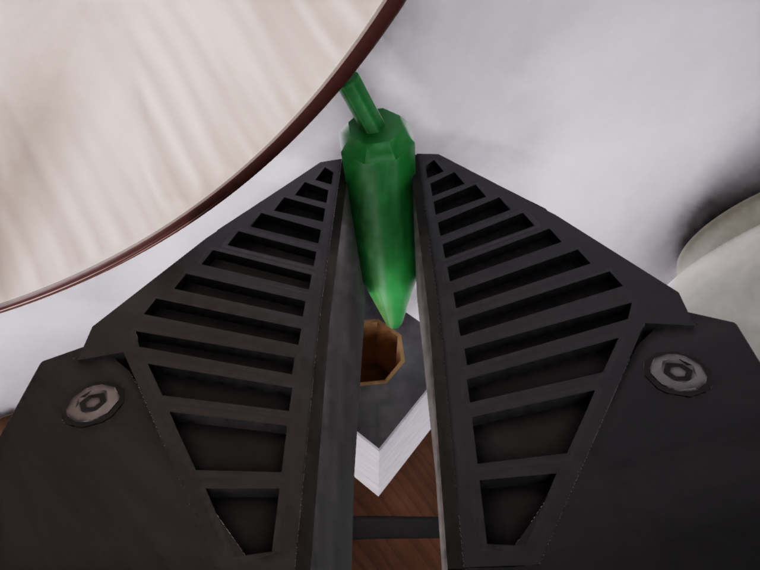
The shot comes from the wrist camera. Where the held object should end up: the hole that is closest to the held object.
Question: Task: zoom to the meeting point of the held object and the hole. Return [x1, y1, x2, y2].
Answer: [260, 200, 500, 440]
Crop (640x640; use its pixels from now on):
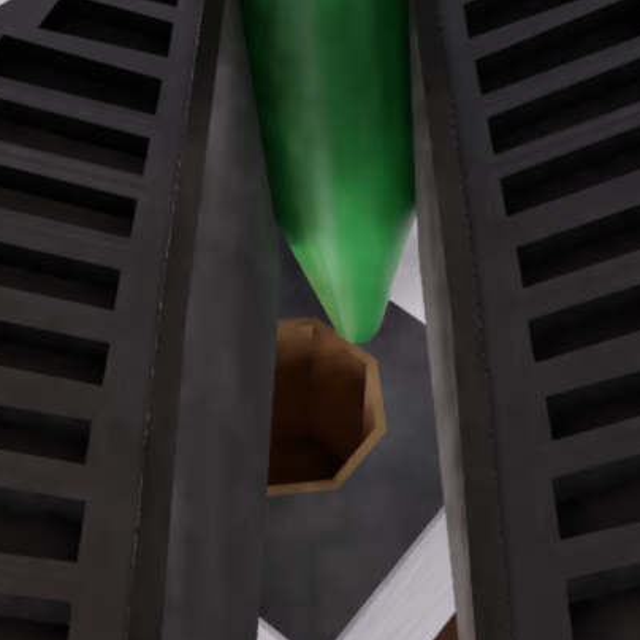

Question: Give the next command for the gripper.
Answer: Tilt the held object's tail end 5° right and 6° closer to the camera, pivoting on its leading end. Move the held object 0.005 m left and 0.004 m closer to the camera. Then guide it straight in.

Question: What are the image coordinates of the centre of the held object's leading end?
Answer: [358, 328]

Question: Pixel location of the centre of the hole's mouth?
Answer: [287, 404]

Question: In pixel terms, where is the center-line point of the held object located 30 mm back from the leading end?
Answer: [330, 46]

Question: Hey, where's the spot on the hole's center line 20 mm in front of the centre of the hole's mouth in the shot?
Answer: [283, 271]

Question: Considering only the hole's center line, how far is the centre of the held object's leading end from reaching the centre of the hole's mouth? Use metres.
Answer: 0.004 m

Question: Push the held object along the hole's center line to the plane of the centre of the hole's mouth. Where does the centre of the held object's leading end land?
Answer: [357, 352]
